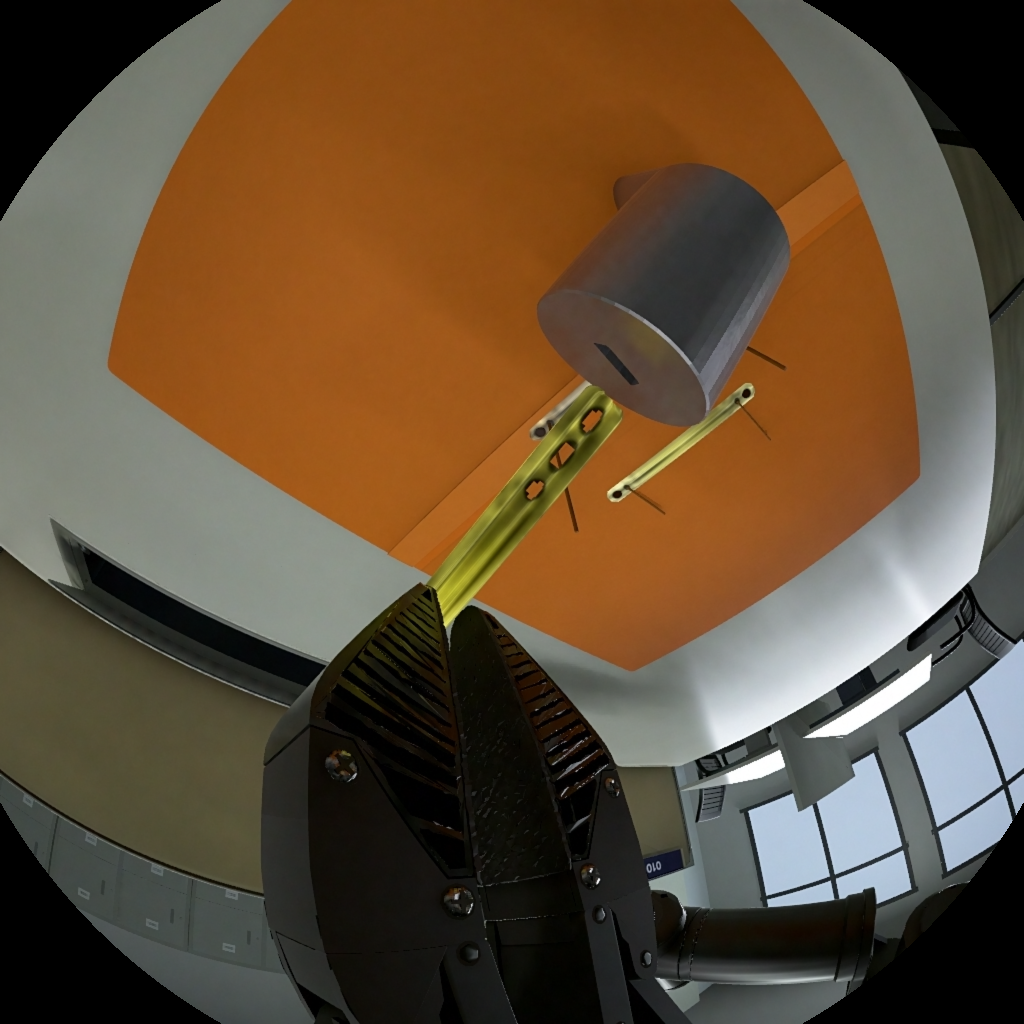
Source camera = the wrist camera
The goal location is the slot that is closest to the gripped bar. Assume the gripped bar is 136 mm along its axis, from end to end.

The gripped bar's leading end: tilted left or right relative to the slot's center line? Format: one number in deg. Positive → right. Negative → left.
4
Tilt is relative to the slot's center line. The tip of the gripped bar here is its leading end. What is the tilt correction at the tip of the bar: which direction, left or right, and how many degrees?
Left, 4°
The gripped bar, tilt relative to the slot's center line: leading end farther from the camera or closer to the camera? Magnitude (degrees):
8 degrees closer
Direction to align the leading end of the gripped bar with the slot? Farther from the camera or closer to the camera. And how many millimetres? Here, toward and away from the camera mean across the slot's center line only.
4.4 mm farther
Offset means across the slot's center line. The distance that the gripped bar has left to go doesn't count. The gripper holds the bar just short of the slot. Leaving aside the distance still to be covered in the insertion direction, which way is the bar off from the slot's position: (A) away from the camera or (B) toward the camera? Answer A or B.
B
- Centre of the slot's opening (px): (618, 364)
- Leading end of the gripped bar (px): (610, 399)
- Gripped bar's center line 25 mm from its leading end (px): (544, 479)
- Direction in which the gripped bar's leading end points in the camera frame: [0.63, -0.76, -0.18]
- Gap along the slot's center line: 10.5 mm
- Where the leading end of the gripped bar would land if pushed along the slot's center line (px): (633, 367)
